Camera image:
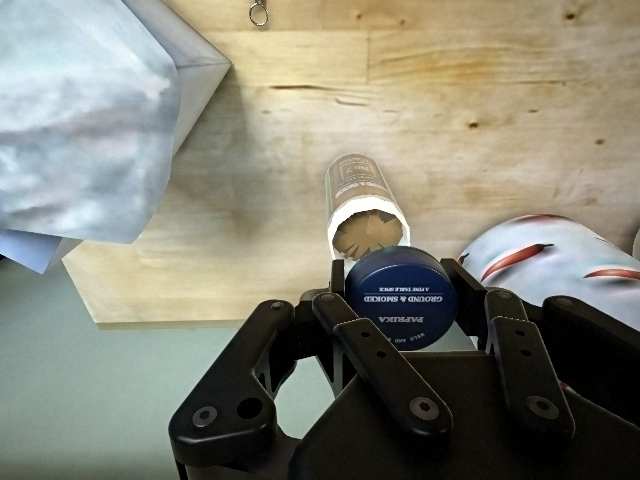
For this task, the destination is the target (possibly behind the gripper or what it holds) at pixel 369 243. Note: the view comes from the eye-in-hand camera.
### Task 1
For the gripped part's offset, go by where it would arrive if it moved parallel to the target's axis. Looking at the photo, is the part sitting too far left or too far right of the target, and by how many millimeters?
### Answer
Too far right, 5 mm
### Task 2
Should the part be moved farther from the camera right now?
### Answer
No
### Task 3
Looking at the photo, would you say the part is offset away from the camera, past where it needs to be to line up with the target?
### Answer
Yes
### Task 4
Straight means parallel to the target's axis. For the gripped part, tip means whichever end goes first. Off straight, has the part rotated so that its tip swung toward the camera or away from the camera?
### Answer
Away from the camera
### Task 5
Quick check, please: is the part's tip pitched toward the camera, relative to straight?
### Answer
No
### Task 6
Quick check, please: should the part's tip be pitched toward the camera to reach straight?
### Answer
Yes
